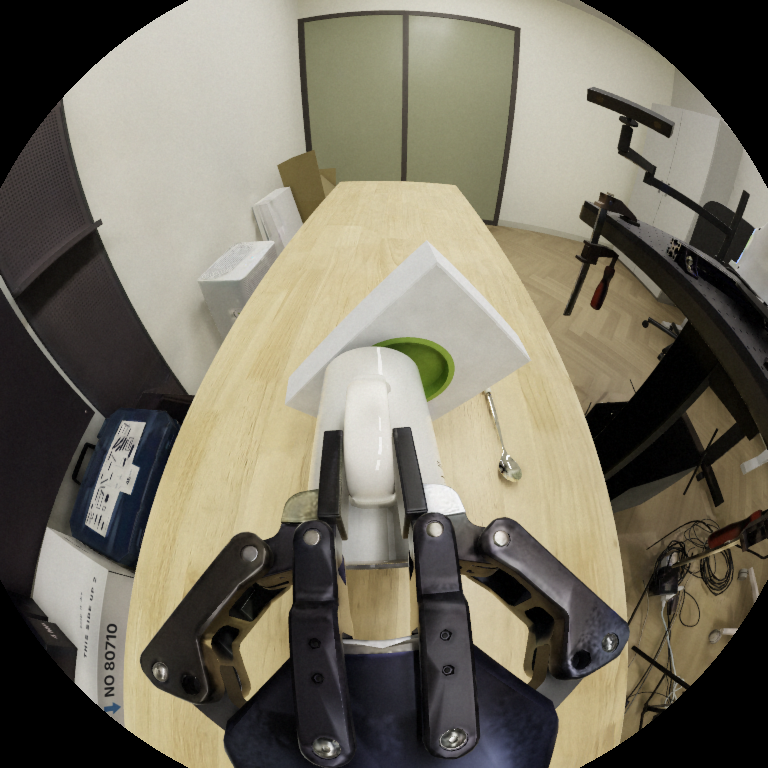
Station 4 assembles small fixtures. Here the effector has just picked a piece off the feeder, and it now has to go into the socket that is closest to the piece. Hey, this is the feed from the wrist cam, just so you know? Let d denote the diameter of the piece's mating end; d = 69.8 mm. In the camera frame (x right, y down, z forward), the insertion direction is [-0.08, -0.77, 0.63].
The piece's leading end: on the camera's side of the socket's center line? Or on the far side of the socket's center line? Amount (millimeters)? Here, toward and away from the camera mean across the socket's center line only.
Camera's side, 6.1 mm
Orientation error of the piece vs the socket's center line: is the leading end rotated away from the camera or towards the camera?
Towards
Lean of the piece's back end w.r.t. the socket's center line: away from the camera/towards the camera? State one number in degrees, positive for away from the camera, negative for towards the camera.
2
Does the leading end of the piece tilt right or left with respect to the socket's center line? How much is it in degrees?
Right, 1°
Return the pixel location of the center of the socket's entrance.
[401, 377]
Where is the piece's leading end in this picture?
[371, 378]
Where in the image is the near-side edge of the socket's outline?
[399, 342]
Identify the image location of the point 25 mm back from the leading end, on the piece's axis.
[372, 407]
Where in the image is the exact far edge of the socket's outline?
[403, 405]
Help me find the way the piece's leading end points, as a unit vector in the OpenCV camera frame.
[-0.06, -0.80, 0.60]
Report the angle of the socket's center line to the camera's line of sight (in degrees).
50°
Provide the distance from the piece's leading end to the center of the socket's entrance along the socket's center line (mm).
2.2 mm
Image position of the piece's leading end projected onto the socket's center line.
[402, 380]
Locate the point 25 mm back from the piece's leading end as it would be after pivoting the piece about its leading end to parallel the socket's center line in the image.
[373, 406]
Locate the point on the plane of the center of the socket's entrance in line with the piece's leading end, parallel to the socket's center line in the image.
[371, 375]
